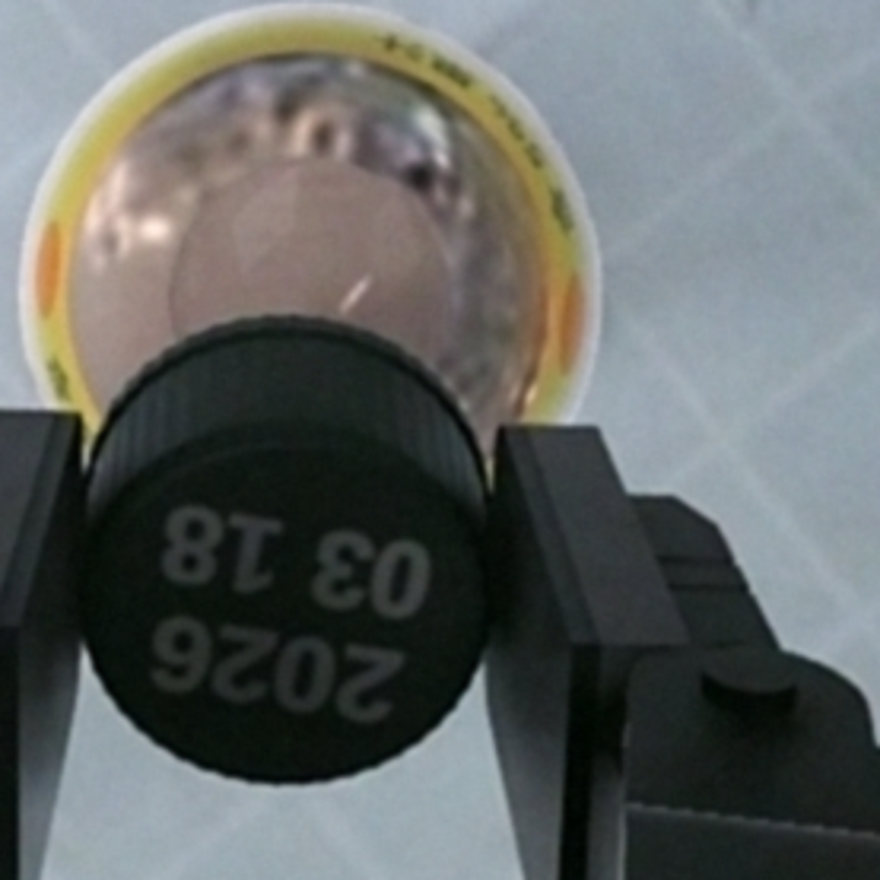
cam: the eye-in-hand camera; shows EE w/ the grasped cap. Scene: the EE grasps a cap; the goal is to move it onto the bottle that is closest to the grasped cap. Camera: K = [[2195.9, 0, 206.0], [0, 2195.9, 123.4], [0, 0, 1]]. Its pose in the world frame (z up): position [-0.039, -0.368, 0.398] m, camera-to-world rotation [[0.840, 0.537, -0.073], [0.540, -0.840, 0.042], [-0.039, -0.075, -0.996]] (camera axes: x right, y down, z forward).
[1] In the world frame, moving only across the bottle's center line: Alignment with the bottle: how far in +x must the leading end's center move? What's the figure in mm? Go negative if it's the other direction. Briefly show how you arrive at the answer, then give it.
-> Move right ≈ 2.1 mm, along [0.84, 0.54, 0.00]
Move down in the image ≈ -14.9 mm, along [0.54, -0.84, 0.00]
x: 2.1 × 0.84 + -14.9 × 0.54 = -6.3 mm
Final answer: -6.3
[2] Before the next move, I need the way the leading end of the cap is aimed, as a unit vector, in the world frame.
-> [-0.21, 0.33, -0.92]
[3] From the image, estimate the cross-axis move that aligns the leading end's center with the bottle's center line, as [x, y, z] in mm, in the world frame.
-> [-6.3, 13.7, 0.0]
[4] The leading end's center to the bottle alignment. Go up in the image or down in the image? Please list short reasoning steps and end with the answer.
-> Leading end at (285, 498), bottle at (309, 298)
Gap along the axis ≈ 27.8 mm
Pushed straight on, it lands at (286, 468)
Its miss has a component of 170.2 px down in the image
Scale that way ≈ 11.41 px/mm
Offset = 170.2 / 11.41 = 14.9 mm
Final answer: up
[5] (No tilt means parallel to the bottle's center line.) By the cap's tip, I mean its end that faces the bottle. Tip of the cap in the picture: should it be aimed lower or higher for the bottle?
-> lower
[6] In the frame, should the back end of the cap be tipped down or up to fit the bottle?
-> up
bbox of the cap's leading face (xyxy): [83, 312, 489, 673]
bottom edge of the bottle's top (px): (310, 441)
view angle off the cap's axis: 29 degrees
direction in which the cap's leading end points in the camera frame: [0.04, -0.32, 0.95]
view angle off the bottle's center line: 0 degrees
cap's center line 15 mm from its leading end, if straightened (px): (285, 519)
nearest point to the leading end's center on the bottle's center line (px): (312, 299)
